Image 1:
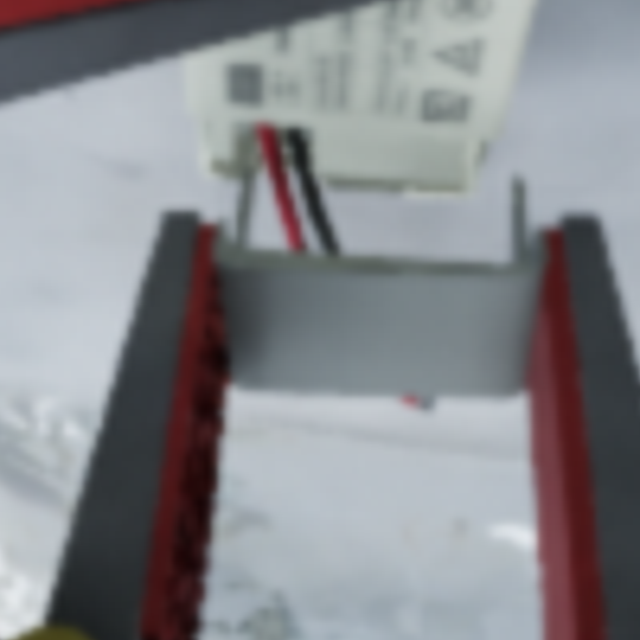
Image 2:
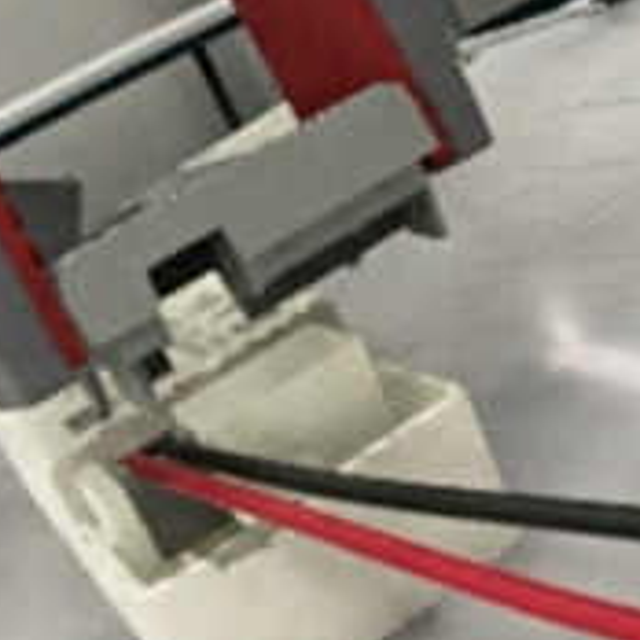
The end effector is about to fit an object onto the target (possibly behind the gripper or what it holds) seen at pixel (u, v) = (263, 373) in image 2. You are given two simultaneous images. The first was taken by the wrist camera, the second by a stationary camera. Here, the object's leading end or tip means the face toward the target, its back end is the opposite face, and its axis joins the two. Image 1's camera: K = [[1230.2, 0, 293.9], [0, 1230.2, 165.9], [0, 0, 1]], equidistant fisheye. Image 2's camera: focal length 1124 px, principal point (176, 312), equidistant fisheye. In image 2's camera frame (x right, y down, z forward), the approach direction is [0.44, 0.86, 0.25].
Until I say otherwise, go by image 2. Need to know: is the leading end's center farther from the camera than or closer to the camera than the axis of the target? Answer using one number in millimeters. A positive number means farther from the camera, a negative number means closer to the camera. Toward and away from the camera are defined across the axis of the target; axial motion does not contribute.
-8.8
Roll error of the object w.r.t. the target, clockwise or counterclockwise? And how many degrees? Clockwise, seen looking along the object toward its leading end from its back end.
counterclockwise, 4.4 degrees
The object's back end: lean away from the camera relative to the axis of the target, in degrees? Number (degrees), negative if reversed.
+10.0
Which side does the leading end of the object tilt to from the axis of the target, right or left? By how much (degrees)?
right, 3.1 degrees
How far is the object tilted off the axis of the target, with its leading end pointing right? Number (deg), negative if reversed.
+3.1
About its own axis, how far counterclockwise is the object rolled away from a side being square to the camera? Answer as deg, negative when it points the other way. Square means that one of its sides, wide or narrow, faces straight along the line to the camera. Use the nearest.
+21.0
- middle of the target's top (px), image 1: (390, 153)
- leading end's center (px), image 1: (382, 232)
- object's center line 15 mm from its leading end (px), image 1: (378, 319)
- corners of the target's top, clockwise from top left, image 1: (314, 116), (474, 129), (461, 187), (310, 176)
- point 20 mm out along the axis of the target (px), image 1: (384, 286)
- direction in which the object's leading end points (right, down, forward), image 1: [0.08, -0.69, 0.72]
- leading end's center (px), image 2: (272, 335)
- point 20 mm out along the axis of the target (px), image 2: (185, 214)
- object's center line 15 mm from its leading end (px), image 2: (200, 207)
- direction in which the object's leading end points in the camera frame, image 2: [0.49, 0.87, 0.07]
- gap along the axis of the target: 6.3 mm
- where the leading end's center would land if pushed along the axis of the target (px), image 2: (297, 387)
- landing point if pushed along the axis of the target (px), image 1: (383, 193)
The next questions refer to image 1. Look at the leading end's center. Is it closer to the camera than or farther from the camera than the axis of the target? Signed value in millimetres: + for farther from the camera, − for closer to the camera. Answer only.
+9.1
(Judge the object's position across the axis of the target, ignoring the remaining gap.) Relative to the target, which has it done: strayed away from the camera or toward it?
away
